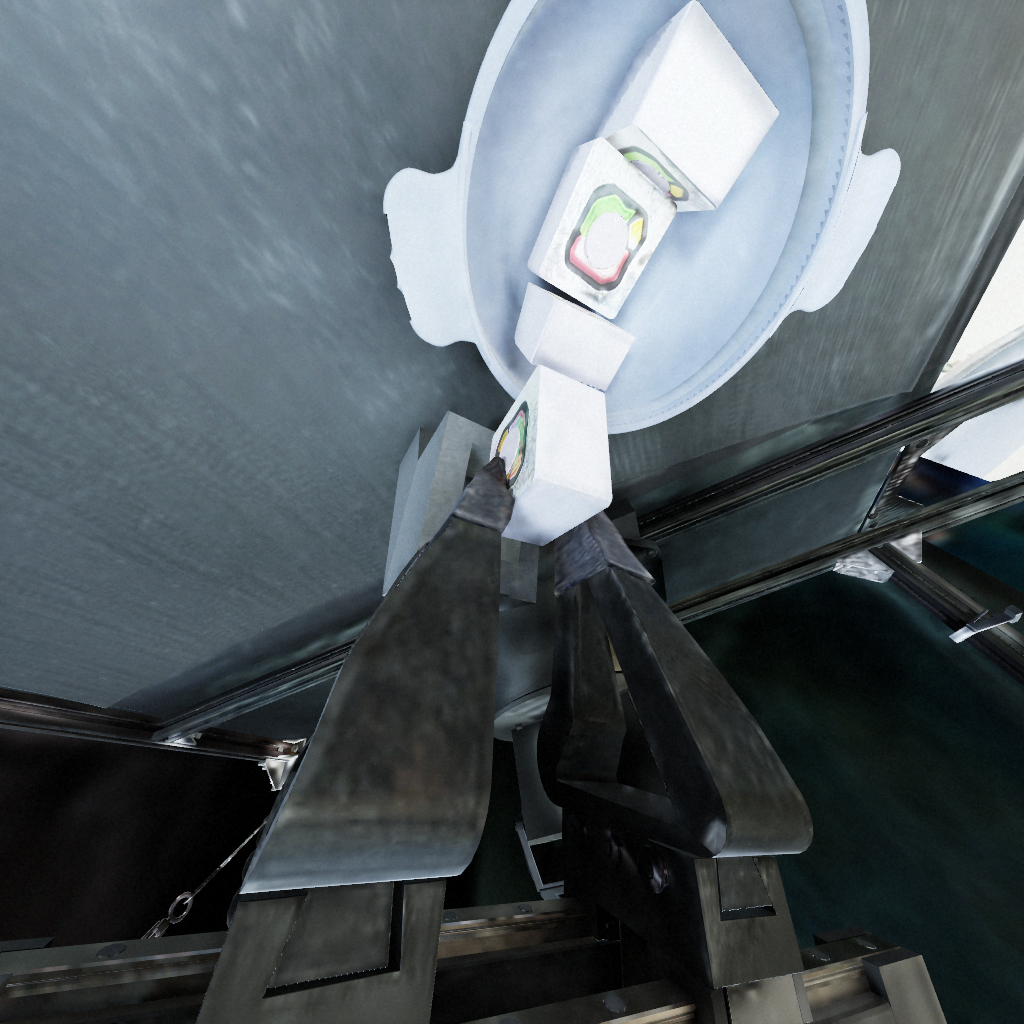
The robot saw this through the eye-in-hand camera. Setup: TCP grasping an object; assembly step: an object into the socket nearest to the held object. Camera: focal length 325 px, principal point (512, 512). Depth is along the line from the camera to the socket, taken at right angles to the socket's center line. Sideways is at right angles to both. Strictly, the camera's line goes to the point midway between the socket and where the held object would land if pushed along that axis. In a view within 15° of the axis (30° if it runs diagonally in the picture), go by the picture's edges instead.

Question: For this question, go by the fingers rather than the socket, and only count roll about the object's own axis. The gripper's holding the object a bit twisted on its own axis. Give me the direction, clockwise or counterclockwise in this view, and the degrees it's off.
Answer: Counterclockwise, 4°
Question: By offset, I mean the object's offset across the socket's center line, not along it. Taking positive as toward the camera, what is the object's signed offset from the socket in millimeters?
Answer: -5.9 mm
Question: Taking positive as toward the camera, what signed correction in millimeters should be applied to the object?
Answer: +5.9 mm
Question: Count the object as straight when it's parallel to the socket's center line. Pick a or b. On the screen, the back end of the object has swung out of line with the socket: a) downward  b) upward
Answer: b
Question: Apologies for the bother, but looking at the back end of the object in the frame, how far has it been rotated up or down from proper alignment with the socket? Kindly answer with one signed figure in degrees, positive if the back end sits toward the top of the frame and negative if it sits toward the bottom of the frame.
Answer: +5°
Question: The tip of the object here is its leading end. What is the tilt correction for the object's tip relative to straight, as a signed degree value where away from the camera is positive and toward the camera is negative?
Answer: -4°
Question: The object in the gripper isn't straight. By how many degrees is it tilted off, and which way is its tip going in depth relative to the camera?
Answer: 4°, tip away from the camera
